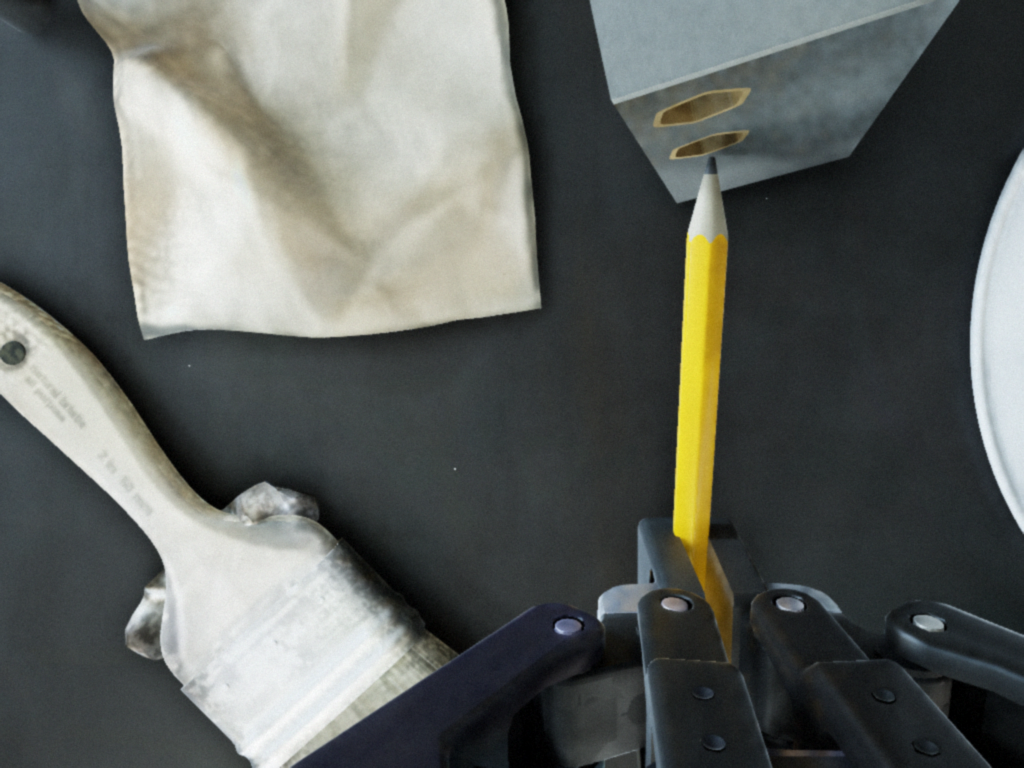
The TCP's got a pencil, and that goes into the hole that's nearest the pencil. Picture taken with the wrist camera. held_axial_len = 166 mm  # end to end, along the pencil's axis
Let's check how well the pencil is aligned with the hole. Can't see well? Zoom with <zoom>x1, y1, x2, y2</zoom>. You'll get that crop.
<zoom>600, 70, 820, 290</zoom>
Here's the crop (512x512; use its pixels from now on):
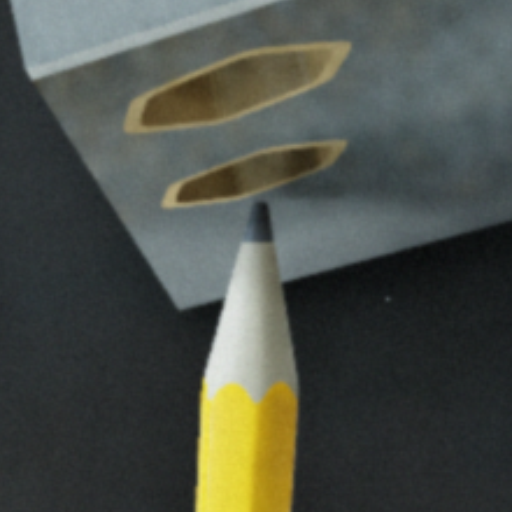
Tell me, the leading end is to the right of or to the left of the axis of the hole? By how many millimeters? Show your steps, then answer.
Leading end at (260, 201), hole at (252, 175)
Gap along the axis ≈ 2.1 mm
Pushed straight in, it lands at (254, 174)
Its miss has a component of 2.8 px to the right
Scale that way ≈ 13.66 px/mm
Offset = 2.8 / 13.66 = 0.2 mm
Final answer: 0.2 mm right
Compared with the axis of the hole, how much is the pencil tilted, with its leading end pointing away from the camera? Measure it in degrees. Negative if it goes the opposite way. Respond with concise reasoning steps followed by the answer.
If it were straight, the pencil would be seen about 79° from end-on
It's seen about 91° from end-on
Its back end leans 91 - 79 = 12° further from the camera, so its leading end points nearer to the camera
Final answer: -12
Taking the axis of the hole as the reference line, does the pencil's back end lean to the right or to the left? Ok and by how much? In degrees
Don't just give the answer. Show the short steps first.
Leading end at (260, 201)
20 mm back along its center line: (245, 459)
If it were straight, that would be at (313, 455)
The difference has a component of 68.1 px to the left
At about 13.19 px/mm, that's 68.1 / 13.19 = 5.2 mm
Its back end leans asin(5.2 / 20) = 15° that way, so its leading end points to the right
Final answer: 15° left
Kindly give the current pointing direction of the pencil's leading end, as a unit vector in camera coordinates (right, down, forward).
[-0.03, -0.95, -0.32]
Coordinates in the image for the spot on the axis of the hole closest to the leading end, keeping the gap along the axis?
(257, 202)
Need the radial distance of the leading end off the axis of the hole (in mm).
0.2
